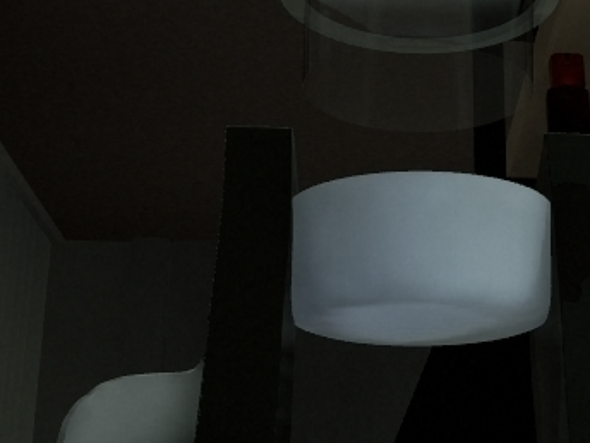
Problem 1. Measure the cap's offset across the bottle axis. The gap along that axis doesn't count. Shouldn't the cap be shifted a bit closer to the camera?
Yes
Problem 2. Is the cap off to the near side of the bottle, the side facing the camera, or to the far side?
far
